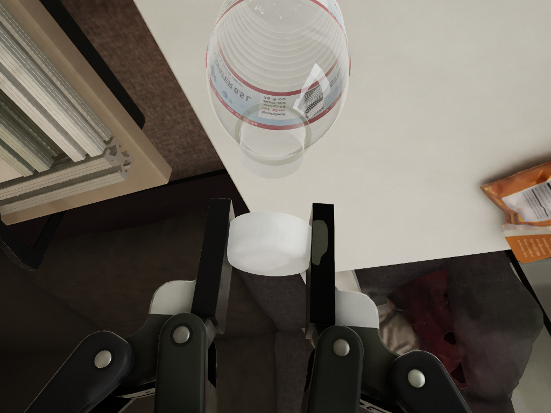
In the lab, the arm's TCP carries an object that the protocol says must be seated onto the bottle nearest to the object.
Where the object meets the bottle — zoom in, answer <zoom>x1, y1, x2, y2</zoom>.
<zoom>160, 110, 390, 340</zoom>
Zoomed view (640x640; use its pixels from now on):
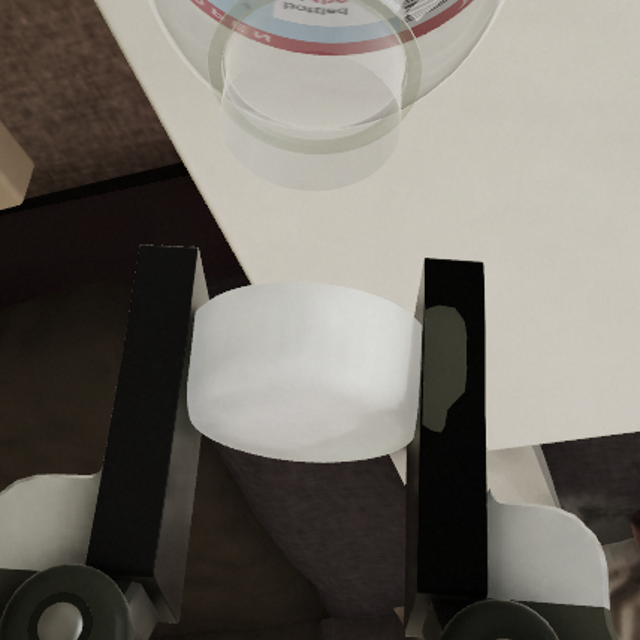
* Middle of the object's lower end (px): (309, 335)
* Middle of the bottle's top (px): (310, 125)
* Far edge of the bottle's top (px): (305, 191)
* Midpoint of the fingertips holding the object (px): (313, 299)
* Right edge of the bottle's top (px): (401, 132)
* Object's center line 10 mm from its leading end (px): (303, 414)
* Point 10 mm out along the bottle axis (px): (305, 181)
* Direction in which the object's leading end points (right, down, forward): [0.07, -0.88, 0.47]
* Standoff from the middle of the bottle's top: 22 mm
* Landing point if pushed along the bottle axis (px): (318, 207)
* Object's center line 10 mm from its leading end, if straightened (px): (304, 405)
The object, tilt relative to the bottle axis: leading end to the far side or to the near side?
Near side
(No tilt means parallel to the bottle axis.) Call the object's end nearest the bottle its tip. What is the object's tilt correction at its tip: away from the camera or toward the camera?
The tip needs 13.8° away from the camera.
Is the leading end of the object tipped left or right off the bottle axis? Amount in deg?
Right, 0.6°
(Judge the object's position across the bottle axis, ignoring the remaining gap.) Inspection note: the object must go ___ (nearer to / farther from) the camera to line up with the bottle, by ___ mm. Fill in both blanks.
Nearer to, 14 mm
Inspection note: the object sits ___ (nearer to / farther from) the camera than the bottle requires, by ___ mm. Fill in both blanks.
Farther from, 14 mm
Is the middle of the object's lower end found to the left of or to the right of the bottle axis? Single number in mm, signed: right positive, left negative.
2
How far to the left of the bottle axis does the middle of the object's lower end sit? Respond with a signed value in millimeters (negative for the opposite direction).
-2
